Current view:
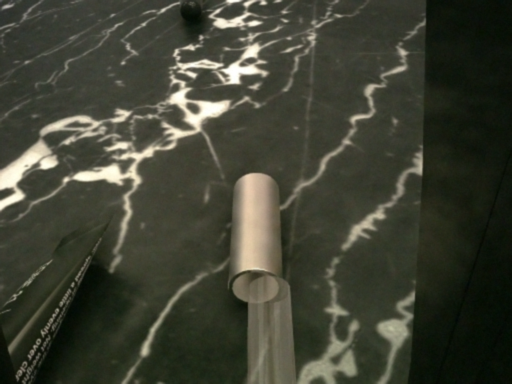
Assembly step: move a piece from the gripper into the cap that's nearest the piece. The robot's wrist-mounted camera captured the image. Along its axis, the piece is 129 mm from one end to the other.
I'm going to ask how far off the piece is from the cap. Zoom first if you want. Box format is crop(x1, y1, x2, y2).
crop(210, 234, 360, 384)
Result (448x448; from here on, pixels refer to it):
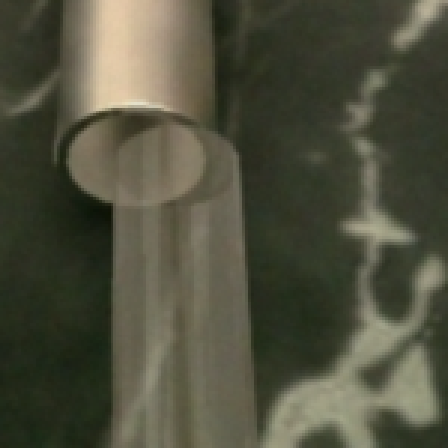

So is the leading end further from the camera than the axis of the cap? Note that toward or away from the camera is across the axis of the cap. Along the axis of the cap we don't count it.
No

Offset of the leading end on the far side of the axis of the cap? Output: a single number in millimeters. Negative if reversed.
-2.5

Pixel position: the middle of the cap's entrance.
(136, 161)

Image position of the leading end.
(176, 166)

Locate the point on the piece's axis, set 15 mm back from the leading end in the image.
(180, 319)

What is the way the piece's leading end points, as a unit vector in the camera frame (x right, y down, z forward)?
[0.00, -0.66, 0.76]

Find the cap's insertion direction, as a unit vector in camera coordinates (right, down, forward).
[0.01, -0.64, 0.77]

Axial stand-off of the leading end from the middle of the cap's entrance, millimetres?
2.7 mm

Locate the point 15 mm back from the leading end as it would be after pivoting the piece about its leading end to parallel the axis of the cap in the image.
(179, 316)

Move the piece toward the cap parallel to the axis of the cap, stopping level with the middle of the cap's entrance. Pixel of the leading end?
(176, 141)
